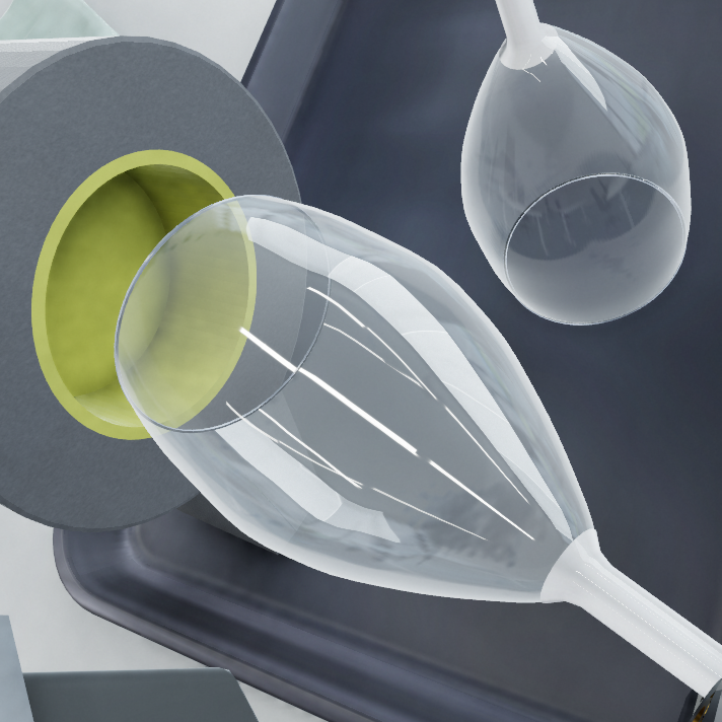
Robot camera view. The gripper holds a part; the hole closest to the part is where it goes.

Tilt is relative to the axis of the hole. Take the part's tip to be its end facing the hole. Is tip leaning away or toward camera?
away

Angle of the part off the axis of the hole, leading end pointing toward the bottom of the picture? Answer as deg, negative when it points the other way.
-16

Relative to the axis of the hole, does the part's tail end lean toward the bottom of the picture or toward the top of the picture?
Down
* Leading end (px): (232, 320)
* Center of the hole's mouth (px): (160, 300)
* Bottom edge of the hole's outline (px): (131, 427)
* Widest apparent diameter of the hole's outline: 265 px
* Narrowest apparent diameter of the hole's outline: 199 px
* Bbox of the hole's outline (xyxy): [46, 164, 248, 426]
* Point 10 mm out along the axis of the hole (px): (184, 305)
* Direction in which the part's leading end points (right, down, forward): [-0.66, -0.47, 0.59]
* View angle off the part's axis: 45°
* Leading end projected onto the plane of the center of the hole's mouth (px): (159, 302)
